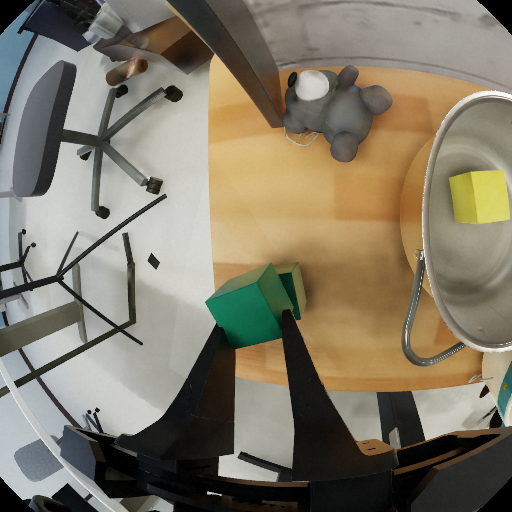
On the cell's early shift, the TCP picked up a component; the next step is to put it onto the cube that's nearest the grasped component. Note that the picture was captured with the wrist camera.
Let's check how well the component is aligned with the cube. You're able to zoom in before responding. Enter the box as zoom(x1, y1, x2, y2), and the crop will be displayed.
zoom(210, 230, 330, 350)
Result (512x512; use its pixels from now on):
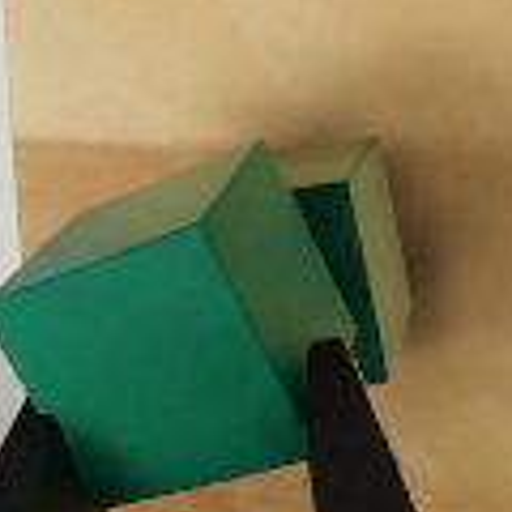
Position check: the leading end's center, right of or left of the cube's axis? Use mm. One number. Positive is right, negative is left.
-5.9
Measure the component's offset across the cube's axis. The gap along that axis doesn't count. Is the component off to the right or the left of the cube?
It's off to the left.
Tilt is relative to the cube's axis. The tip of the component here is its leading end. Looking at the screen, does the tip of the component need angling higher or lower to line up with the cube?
Lower
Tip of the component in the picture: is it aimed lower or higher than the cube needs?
higher
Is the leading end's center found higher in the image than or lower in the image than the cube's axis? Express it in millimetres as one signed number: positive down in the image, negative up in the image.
-4.9
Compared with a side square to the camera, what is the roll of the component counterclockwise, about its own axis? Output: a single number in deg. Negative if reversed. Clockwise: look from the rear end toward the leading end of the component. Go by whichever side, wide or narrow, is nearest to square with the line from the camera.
-34.2
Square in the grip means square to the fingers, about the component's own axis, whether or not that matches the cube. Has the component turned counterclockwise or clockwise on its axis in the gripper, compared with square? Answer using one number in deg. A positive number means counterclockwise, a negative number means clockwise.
10.8
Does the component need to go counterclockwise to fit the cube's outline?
No
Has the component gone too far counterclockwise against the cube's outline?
Yes
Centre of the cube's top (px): (264, 300)
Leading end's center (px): (214, 272)
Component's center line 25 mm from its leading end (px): (154, 365)
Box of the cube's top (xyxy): [141, 179, 389, 404]
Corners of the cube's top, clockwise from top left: (141, 212), (348, 179), (389, 386), (190, 404)
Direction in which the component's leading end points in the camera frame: [0.28, -0.27, 0.92]
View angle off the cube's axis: 25.7 degrees
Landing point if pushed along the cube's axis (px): (223, 262)
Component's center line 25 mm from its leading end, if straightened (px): (146, 345)
